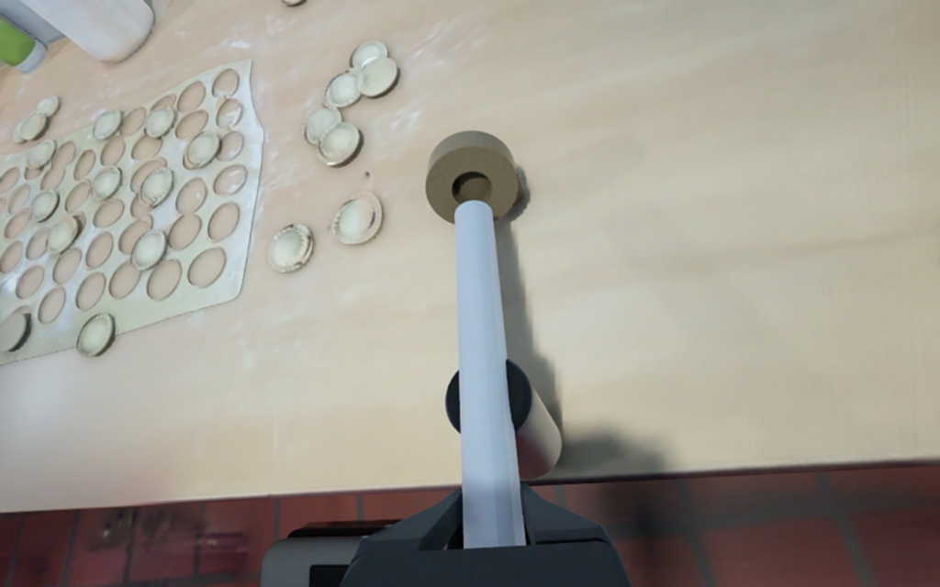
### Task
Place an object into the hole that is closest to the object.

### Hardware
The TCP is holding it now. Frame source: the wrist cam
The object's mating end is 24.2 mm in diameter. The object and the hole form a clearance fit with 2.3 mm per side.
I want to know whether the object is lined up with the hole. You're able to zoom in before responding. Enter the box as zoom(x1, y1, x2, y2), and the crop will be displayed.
zoom(290, 70, 540, 320)
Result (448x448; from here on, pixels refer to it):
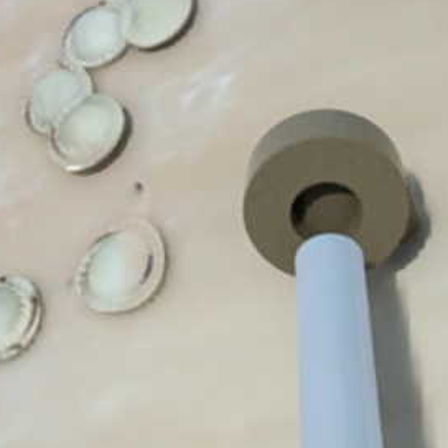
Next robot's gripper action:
Tilt the object's rear end 9° closer to the camera, pivoting on its leading end. Move the object 2.8 mm farther from the camera. Then slide it straight in.
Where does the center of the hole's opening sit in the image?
(326, 215)
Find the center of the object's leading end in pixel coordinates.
(329, 258)
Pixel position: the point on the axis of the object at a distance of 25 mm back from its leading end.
(332, 310)
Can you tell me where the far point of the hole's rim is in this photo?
(328, 246)
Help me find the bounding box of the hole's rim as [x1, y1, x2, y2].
[290, 182, 363, 245]
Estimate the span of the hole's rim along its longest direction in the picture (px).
73
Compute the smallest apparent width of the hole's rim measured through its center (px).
64
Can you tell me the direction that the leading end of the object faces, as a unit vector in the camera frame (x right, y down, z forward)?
[-0.04, -0.81, 0.58]
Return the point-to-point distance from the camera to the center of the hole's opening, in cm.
30.7 cm
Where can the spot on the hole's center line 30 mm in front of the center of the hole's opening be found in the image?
(328, 259)
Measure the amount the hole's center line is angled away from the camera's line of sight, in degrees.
32
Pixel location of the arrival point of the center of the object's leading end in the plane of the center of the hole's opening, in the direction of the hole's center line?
(326, 208)
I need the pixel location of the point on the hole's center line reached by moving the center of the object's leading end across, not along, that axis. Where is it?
(329, 265)
